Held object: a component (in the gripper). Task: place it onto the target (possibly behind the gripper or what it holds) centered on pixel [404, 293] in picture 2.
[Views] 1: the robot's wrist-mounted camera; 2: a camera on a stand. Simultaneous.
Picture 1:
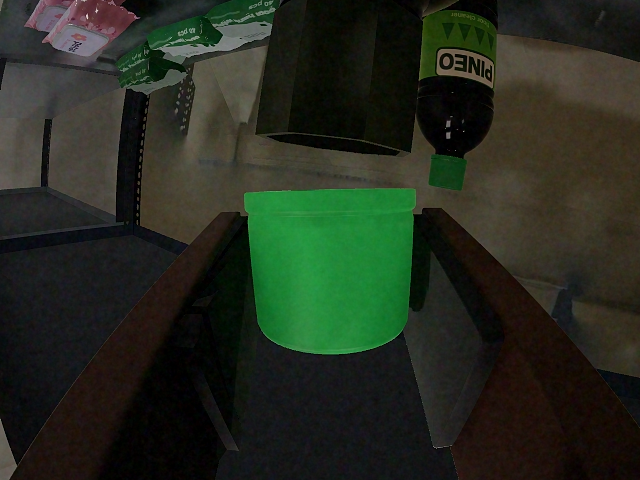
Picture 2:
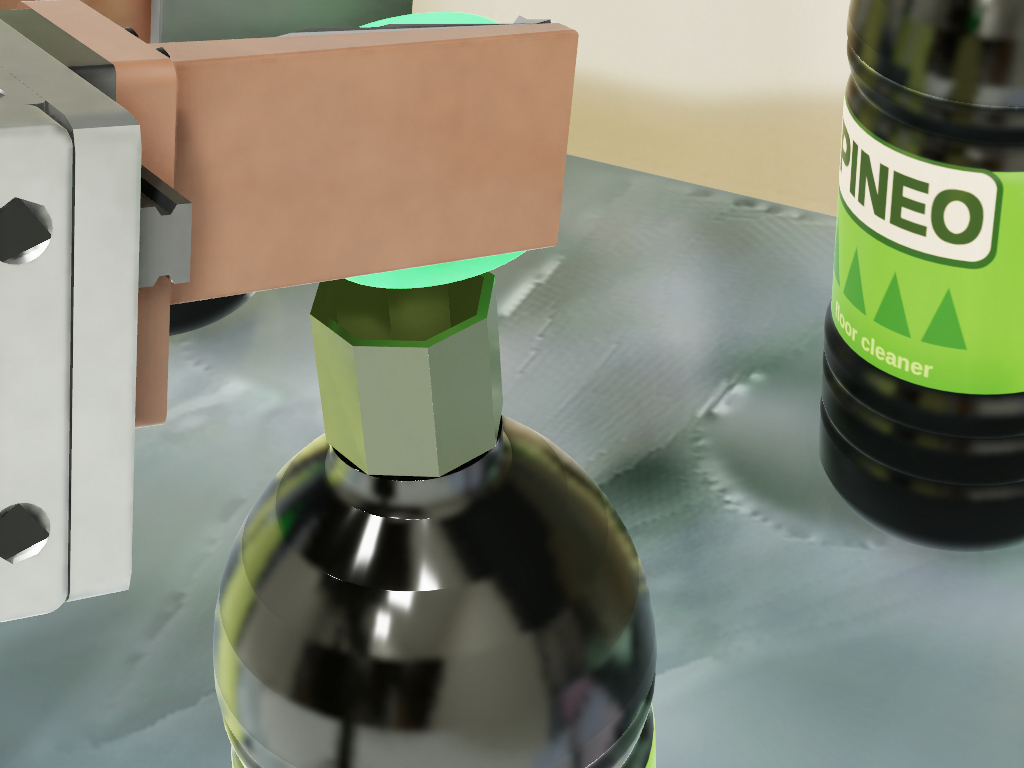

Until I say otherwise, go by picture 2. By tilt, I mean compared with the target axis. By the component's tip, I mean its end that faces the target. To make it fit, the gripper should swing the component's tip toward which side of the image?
Left
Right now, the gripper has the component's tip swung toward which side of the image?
Right
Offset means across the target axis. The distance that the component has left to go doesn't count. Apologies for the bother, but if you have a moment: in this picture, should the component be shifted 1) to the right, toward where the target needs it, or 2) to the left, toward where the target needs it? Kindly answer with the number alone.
2
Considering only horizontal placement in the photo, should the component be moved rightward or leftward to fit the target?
It should be moved leftward.
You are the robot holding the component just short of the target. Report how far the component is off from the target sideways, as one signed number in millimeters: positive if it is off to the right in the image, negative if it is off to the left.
+5.0 mm
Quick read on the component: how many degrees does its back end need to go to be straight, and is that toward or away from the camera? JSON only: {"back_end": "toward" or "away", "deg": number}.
{"back_end": "toward", "deg": 6}
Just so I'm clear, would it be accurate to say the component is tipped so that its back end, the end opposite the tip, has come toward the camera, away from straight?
No
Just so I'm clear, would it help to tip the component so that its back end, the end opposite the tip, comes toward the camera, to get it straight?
Yes
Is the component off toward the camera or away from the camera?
away from the camera
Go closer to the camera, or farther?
Closer.
